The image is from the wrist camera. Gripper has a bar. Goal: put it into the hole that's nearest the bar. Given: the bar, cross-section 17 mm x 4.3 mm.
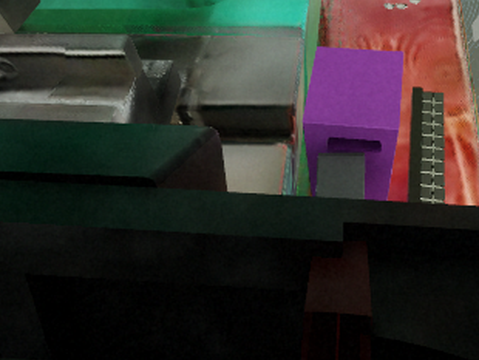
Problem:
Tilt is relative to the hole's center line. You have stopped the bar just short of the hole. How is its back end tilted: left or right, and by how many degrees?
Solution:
Right, 5°
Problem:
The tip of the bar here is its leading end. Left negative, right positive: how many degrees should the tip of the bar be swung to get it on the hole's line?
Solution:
5°
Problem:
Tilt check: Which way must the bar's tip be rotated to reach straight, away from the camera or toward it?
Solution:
The tip must be rotated 14° away from the camera.
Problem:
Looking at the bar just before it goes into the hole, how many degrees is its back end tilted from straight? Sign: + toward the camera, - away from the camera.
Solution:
-14°
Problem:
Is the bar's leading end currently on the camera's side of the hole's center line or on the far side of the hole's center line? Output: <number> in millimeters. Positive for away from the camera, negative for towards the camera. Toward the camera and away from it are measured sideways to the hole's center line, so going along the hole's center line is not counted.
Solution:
4
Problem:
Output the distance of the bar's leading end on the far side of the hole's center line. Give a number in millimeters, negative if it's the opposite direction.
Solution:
4
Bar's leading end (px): (341, 153)
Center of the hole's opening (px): (353, 144)
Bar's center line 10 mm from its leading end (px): (340, 179)
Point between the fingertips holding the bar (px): (336, 346)
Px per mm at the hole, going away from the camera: 1.7
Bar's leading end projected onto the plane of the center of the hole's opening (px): (341, 150)
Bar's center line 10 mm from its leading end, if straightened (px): (338, 176)
